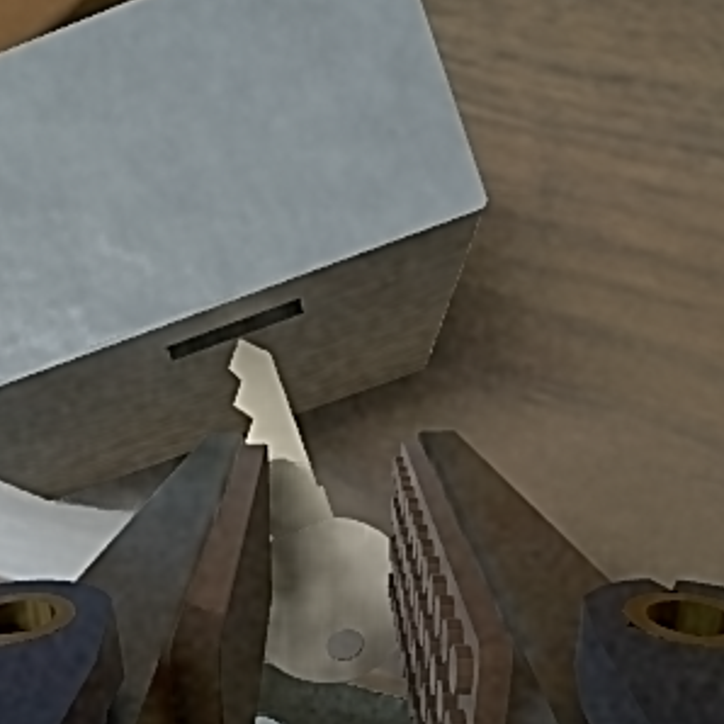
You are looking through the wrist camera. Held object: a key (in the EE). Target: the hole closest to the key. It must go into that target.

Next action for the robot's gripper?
It's lined up and straight, so guide it straight in.
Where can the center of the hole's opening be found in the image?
(235, 330)
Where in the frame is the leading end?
(241, 340)
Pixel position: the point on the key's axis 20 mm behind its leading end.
(291, 489)
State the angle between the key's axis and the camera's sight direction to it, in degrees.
72°
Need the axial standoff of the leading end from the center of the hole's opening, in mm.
1.6 mm
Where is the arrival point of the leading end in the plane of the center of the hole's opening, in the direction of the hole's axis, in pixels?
(237, 329)
